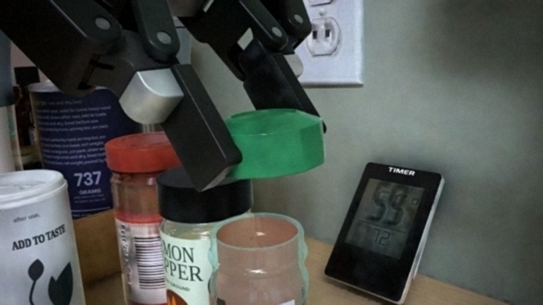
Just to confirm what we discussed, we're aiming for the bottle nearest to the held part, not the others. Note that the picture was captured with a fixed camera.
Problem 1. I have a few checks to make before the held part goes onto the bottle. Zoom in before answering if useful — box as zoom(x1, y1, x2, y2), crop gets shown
zoom(140, 45, 400, 305)
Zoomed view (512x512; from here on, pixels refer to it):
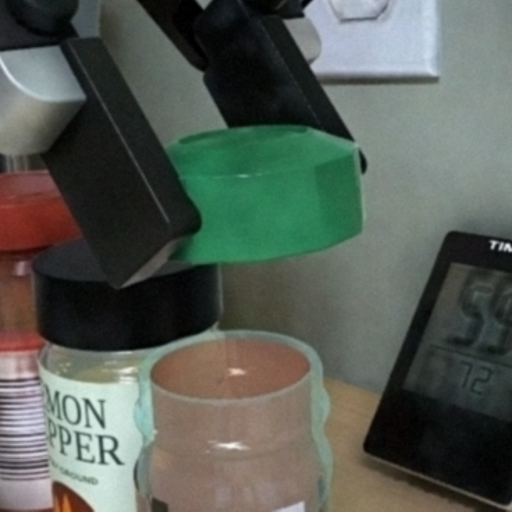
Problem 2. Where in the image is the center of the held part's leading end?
(251, 231)
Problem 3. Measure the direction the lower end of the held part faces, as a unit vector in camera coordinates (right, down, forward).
[0.09, 0.97, 0.21]
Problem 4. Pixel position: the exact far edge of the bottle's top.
(229, 329)
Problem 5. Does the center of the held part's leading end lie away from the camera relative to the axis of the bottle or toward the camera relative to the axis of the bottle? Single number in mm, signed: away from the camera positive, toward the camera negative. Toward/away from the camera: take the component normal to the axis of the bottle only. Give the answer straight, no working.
-3.1
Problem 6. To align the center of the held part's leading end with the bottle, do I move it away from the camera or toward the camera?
away
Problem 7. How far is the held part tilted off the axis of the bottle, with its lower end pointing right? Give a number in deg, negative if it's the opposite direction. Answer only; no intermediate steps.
3
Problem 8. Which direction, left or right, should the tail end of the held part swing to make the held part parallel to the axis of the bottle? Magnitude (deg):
right, 3°
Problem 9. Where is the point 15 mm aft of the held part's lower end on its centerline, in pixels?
(243, 149)
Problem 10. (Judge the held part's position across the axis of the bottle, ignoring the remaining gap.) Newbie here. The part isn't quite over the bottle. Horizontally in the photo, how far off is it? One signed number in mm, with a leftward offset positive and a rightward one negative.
-5.1 mm
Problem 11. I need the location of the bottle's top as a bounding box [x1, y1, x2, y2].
[137, 329, 320, 403]
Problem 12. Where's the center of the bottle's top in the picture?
(230, 363)
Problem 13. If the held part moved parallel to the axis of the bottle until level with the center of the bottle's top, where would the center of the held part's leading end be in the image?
(257, 368)
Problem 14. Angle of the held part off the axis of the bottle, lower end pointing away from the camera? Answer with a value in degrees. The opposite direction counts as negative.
-1
